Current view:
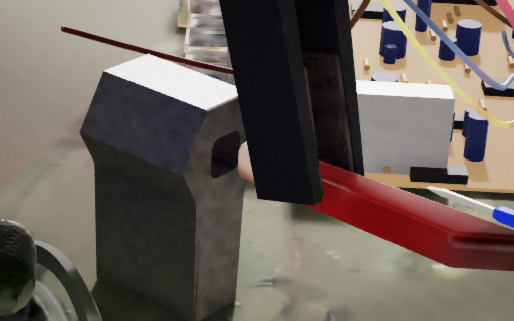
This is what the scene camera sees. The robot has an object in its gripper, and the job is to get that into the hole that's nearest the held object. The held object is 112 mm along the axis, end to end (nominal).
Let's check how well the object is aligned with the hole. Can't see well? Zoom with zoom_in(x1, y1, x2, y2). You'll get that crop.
zoom_in(170, 100, 370, 300)
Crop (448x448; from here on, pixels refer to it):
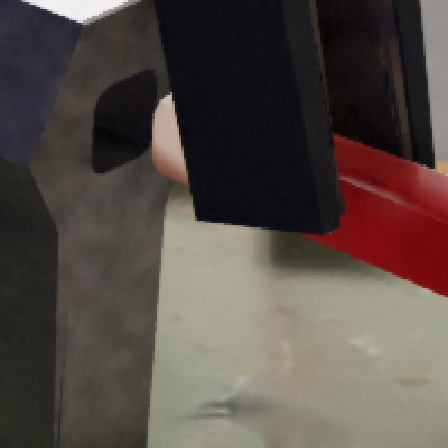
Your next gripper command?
Move the object 2 mm toward the bottom of the picture and 2 mm to the near side. Then guide it straight in.
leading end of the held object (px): (163, 126)
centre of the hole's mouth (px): (124, 121)
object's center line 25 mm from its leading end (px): (291, 174)
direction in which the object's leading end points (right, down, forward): [-0.79, -0.30, 0.54]
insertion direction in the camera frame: [-0.78, -0.31, 0.54]
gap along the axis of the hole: 6 mm
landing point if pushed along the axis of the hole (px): (133, 114)
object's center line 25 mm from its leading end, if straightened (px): (290, 177)
